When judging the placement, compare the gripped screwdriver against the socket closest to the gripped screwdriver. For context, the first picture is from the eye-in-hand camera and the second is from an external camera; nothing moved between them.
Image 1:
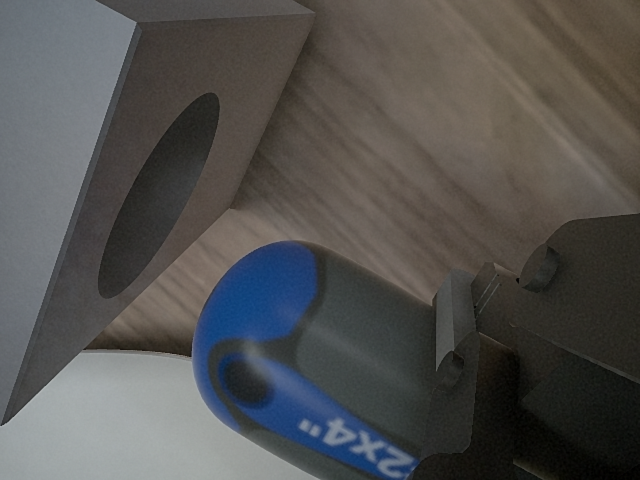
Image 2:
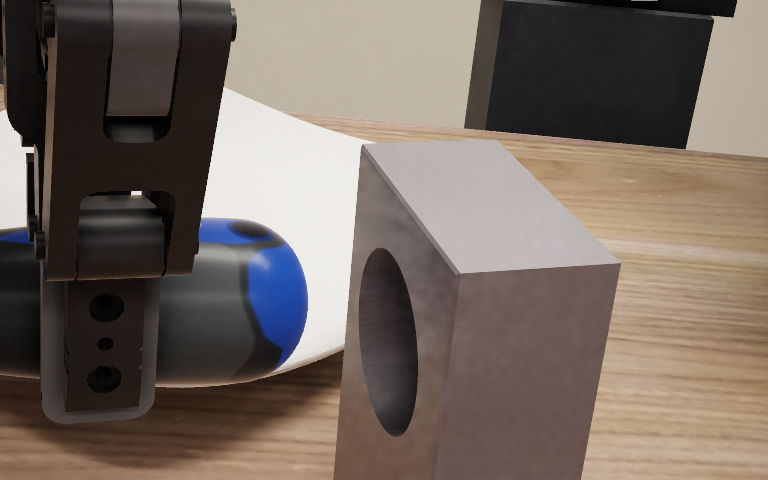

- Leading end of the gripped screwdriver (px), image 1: [211, 297]
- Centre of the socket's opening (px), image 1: [163, 197]
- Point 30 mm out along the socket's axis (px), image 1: [303, 271]
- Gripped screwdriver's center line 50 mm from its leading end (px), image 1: [449, 431]
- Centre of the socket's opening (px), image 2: [386, 341]
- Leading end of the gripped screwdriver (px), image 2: [303, 300]
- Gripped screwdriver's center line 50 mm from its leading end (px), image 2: [76, 300]
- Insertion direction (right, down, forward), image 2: [0.95, -0.05, 0.30]
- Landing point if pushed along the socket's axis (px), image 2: [374, 295]
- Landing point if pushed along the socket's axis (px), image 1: [130, 254]
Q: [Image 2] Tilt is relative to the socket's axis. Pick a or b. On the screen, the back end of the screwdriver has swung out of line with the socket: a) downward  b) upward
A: b
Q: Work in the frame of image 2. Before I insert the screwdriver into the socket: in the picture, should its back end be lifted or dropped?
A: Dropped
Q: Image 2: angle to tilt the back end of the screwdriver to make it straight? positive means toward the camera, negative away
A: -4°
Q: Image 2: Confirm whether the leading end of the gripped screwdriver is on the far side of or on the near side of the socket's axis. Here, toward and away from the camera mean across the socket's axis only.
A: Far side
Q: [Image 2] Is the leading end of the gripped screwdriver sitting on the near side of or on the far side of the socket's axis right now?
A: Far side
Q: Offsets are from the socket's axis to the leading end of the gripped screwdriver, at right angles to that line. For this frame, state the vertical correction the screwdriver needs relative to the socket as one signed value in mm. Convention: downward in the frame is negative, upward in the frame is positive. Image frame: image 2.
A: -10.7 mm
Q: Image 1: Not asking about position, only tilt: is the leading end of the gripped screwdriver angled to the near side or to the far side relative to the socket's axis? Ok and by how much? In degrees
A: Far side, 5°
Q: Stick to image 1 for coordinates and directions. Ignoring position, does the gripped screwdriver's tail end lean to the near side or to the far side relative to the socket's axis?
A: Near side
